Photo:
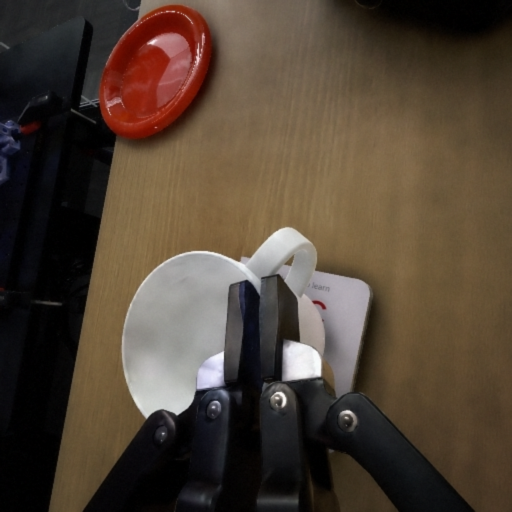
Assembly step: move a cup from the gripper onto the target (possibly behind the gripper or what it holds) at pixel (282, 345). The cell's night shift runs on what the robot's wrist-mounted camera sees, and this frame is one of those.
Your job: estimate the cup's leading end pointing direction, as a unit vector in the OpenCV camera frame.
[0.43, 0.17, 0.89]
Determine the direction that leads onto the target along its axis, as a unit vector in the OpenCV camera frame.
[0.45, 0.18, 0.87]
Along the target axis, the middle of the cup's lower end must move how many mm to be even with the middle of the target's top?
12 mm
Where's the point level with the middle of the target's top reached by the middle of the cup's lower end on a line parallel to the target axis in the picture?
(281, 335)
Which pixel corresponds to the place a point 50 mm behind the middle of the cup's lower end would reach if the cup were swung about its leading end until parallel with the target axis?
(231, 338)
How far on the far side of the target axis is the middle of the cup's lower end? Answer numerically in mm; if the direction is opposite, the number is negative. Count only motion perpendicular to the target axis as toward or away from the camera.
0
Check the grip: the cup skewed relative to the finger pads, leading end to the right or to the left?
Right
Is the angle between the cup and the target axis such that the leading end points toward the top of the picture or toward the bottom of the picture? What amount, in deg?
Up, 1°
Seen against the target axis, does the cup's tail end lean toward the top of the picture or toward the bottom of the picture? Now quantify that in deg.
Down, 1°
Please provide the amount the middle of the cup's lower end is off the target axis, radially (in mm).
6 mm
